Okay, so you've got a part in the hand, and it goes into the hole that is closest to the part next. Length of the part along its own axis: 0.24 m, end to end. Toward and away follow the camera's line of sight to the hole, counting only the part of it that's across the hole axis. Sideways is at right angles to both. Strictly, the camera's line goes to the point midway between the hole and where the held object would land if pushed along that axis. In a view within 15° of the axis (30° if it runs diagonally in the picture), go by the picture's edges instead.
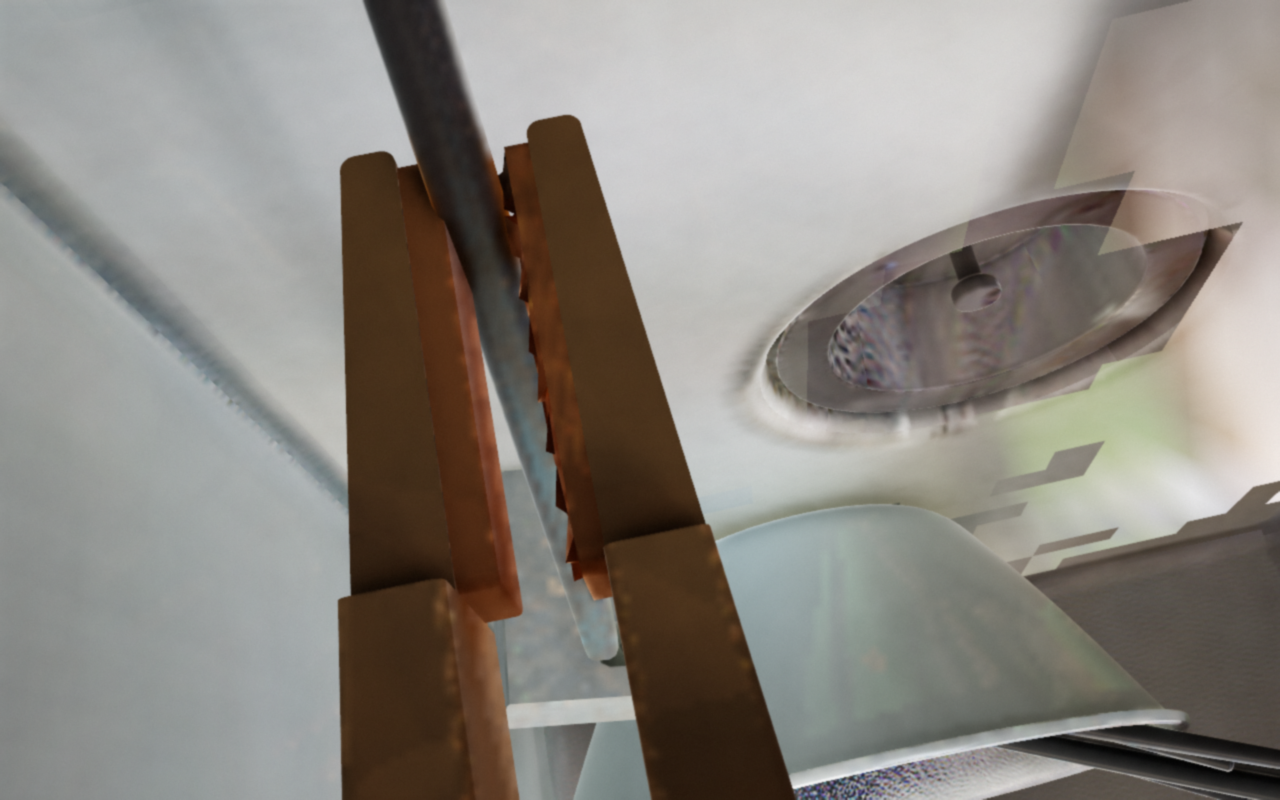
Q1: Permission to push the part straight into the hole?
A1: Not yet. Swing the part's tail end 8° right and 10° to the far side, pivoting on its leading end. Shift the part 3.2 mm right and 8.7 mm to the far side. Then push it straight in.
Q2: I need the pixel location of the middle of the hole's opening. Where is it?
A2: [616, 643]
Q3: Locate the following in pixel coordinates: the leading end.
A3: [601, 642]
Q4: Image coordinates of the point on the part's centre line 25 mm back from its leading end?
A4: [594, 619]
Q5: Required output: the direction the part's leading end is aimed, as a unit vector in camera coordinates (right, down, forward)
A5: [0.03, 0.37, 0.93]
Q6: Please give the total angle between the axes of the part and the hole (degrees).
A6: 12
